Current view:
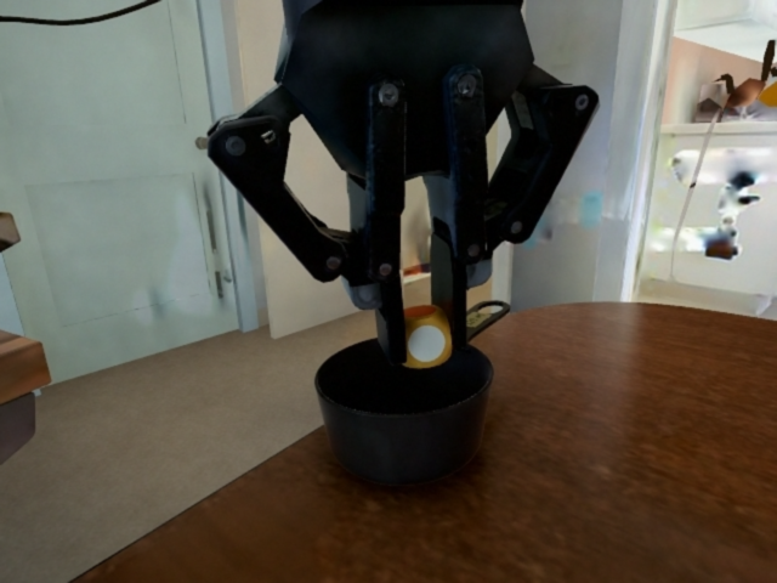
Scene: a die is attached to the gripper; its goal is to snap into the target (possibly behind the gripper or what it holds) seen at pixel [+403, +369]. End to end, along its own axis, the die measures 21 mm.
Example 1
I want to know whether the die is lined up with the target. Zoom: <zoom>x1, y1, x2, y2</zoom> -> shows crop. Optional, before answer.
<zoom>170, 130, 600, 560</zoom>
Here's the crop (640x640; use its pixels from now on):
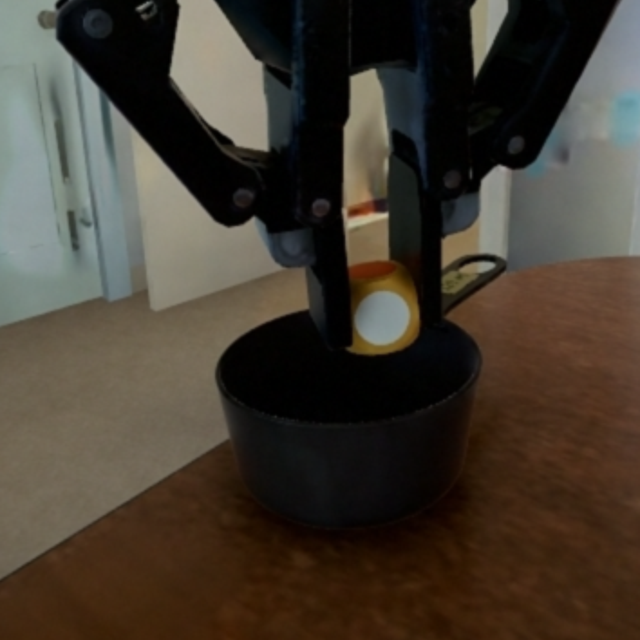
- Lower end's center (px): (379, 341)
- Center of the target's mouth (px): (347, 357)
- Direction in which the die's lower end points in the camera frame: [0.14, 0.96, 0.24]
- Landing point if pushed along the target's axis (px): (379, 385)

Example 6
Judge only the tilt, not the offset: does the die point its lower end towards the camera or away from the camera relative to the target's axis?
Towards

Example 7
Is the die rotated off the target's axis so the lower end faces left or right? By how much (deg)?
Right, 6°

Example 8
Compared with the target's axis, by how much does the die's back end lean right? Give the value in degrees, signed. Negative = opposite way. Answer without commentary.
-6

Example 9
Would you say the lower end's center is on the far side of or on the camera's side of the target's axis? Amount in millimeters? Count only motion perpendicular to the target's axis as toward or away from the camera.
Camera's side, 18.5 mm
